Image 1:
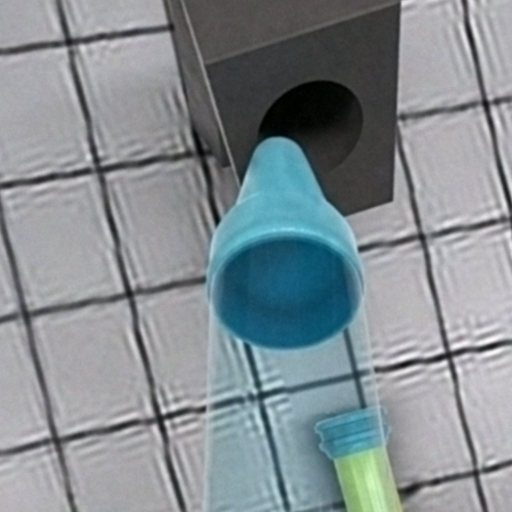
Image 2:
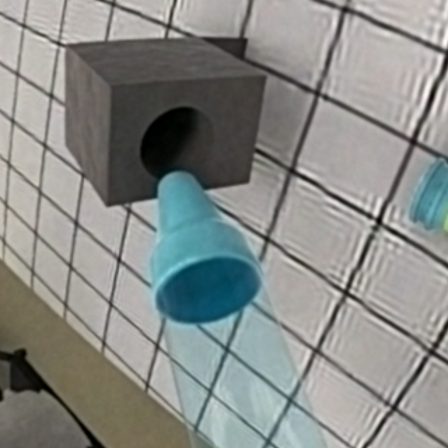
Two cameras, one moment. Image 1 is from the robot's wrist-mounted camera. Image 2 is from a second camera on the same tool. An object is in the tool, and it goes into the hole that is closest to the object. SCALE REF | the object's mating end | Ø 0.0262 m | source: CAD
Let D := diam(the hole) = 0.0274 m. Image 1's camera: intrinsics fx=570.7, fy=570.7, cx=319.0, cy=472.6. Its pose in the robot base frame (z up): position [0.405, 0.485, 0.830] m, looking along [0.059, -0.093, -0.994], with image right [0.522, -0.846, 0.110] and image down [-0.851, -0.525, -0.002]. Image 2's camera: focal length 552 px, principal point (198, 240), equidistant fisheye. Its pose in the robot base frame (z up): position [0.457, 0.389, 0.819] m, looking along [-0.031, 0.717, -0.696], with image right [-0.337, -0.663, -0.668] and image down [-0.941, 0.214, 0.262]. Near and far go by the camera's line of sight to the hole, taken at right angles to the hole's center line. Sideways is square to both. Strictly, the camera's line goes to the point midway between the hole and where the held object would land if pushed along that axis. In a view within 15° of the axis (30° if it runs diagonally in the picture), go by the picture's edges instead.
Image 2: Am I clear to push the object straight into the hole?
No. Tilt the object's rear end 17° right, pivoting on its leading end. Shift the object 10 mm right and 5 mm to the near side. Then guide it straight in.
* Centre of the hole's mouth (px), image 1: (310, 134)
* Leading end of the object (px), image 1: (278, 161)
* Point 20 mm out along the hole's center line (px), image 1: (334, 196)
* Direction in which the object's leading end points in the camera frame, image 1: [-0.07, -0.87, 0.49]
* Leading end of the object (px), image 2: (176, 184)
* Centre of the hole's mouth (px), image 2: (177, 144)
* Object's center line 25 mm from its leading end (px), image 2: (193, 238)
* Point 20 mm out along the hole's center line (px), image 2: (205, 171)
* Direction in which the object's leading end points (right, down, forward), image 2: [-0.23, -0.72, 0.66]
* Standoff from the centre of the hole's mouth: 9 mm
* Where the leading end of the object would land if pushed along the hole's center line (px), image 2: (165, 172)
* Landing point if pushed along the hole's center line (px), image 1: (269, 134)

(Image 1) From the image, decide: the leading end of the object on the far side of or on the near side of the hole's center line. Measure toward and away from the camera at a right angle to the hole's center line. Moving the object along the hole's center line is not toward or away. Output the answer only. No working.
Near side
